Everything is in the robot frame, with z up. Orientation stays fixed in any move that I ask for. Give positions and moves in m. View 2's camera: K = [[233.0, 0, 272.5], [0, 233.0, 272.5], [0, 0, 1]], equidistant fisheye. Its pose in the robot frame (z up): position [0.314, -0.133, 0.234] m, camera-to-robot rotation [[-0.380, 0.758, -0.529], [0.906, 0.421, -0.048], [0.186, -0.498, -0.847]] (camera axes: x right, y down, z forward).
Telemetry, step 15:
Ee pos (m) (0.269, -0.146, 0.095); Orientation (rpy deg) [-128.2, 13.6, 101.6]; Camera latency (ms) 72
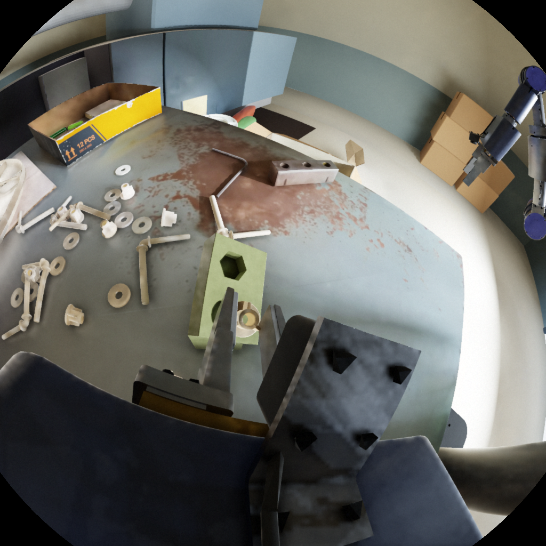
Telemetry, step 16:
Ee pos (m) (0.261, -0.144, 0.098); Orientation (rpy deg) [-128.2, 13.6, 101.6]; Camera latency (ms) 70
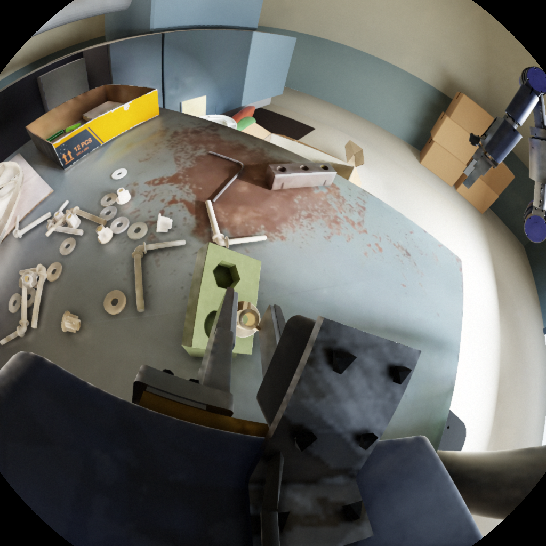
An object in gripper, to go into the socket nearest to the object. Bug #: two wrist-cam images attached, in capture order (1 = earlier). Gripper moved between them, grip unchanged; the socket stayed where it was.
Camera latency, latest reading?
70 ms

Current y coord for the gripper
-0.144

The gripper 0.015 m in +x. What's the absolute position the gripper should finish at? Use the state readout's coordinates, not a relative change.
(0.276, -0.144, 0.098)

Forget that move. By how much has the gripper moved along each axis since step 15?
(-0.008, 0.002, 0.003)
